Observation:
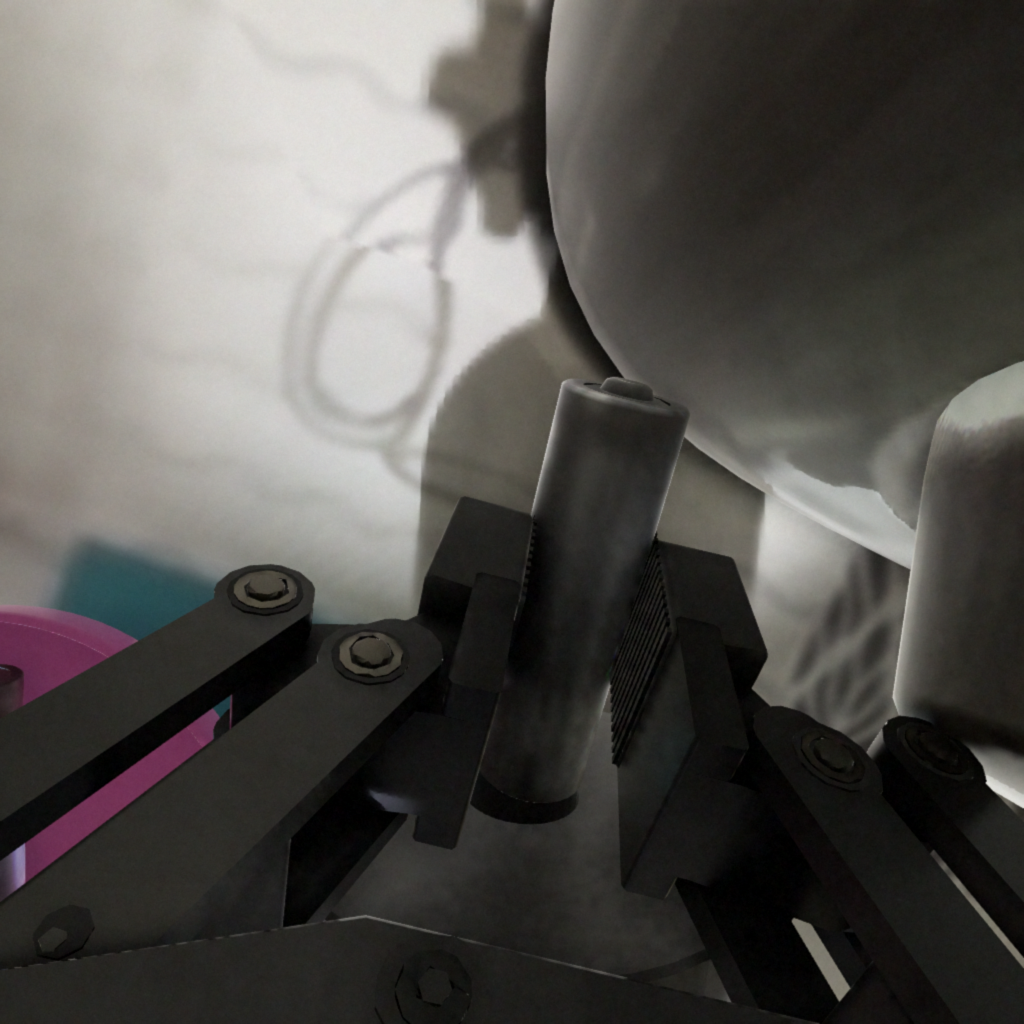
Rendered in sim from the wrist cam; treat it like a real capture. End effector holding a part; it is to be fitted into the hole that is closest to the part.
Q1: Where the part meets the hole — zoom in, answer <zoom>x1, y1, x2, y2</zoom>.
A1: <zoom>230, 390, 760, 920</zoom>
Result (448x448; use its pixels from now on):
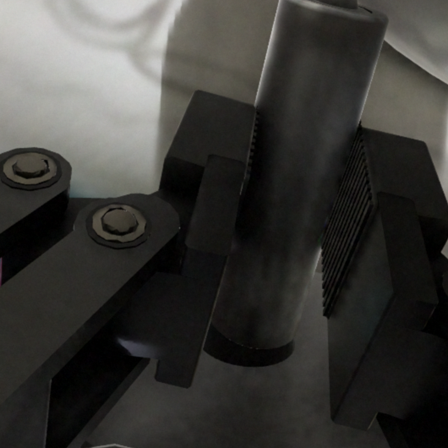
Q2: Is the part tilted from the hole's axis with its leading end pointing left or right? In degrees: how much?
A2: Left, 8 deg
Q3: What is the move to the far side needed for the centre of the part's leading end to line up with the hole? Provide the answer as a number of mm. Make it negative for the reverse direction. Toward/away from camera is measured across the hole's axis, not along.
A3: -0.1
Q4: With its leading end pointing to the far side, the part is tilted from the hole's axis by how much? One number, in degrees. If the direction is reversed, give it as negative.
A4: 9
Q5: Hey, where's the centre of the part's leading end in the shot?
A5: (251,318)
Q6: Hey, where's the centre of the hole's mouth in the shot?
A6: (245,338)
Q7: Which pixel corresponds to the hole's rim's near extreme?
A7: (242,366)
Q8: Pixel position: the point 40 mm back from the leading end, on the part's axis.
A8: (321,56)
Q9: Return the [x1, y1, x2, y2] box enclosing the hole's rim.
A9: [196, 313, 294, 366]
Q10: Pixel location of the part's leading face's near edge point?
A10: (247,349)
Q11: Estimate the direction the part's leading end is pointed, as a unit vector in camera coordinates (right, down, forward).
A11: [-0.21, 0.93, 0.30]
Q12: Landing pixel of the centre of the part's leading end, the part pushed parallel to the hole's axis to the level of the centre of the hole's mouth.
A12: (249,338)
